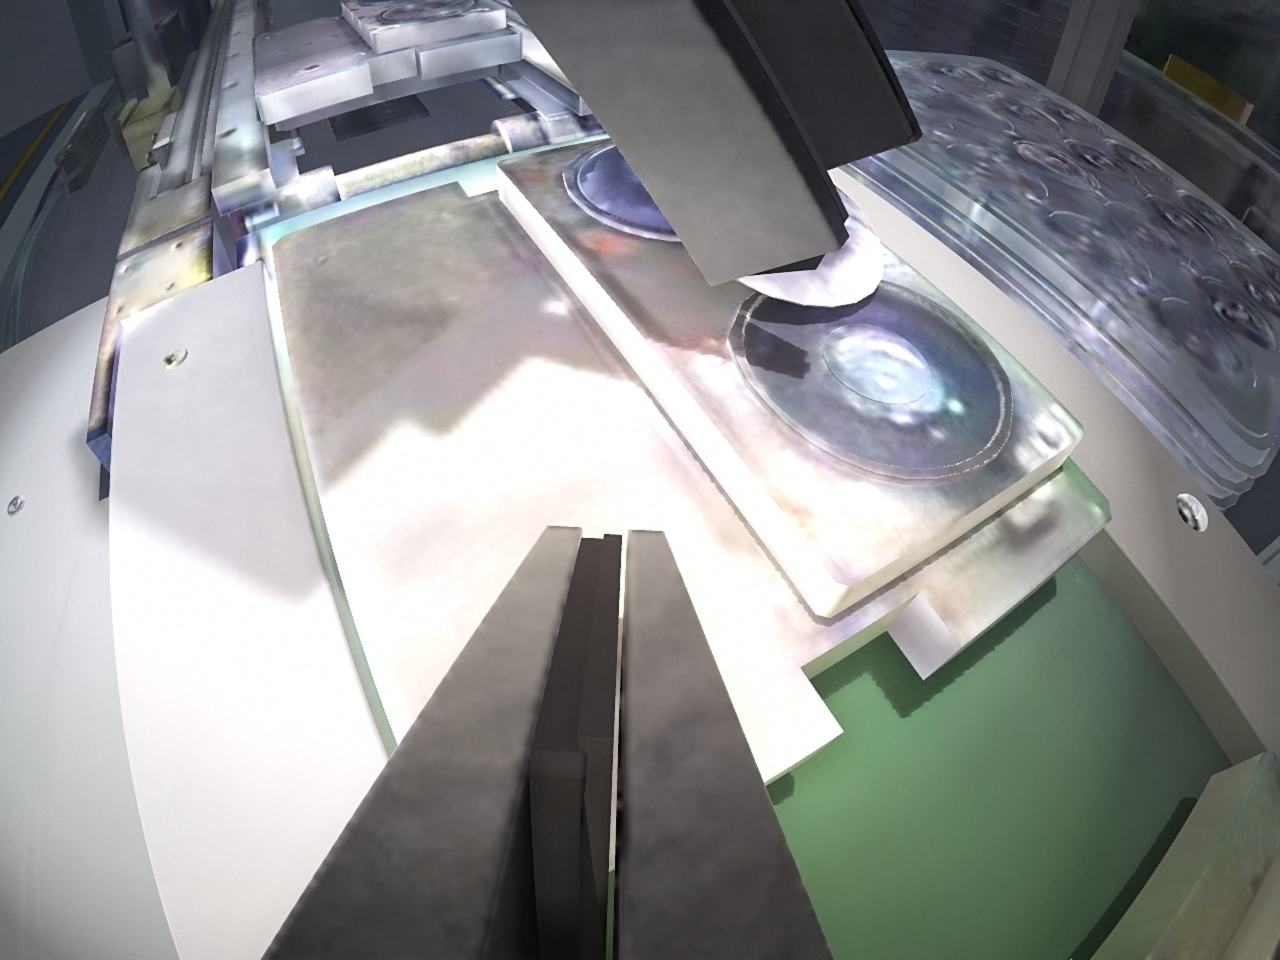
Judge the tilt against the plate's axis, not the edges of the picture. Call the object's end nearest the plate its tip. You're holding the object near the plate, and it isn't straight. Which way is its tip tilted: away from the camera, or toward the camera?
away
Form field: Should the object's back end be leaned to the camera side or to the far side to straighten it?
The back end should be leaned 7° to the far side.
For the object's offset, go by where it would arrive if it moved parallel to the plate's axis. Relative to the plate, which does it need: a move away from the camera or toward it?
toward
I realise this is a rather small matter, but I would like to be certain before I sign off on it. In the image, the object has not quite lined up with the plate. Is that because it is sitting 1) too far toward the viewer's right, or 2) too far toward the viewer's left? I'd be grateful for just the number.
1
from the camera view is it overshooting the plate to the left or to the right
to the right
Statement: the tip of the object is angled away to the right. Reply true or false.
false
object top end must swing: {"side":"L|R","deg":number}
{"side":"L","deg":13}
